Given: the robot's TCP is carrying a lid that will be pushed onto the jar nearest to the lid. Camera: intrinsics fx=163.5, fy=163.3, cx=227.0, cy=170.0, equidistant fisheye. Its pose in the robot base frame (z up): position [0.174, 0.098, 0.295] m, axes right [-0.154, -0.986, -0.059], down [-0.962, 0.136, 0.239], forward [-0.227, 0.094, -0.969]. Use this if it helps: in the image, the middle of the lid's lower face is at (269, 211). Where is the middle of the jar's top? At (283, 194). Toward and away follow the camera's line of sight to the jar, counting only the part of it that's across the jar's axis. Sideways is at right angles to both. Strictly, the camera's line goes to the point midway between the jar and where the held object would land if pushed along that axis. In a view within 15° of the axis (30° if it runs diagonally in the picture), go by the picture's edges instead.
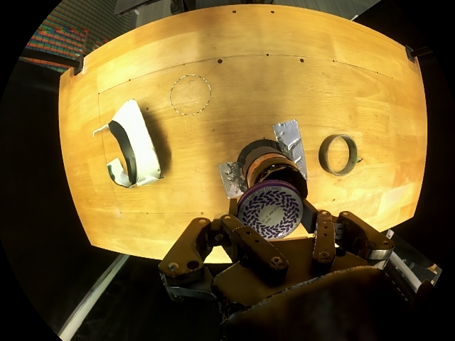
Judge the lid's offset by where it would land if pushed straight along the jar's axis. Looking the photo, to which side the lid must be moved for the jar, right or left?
Right

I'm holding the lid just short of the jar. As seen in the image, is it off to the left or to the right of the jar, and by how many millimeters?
To the left, 20.1 mm

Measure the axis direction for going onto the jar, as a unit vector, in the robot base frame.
[0.00, 0.00, -1.00]

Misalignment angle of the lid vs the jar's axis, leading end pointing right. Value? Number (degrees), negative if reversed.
+2

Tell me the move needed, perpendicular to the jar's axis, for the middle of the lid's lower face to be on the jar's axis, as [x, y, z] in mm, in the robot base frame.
[5.0, -19.7, 0.0]

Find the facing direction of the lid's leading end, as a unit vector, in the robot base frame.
[0.08, -0.01, -1.00]

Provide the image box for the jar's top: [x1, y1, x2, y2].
[256, 168, 308, 218]

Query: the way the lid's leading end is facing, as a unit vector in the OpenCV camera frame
[0.05, -0.31, 0.95]

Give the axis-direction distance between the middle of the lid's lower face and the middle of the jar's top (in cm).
2.26 cm

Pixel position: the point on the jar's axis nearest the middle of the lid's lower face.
(289, 203)
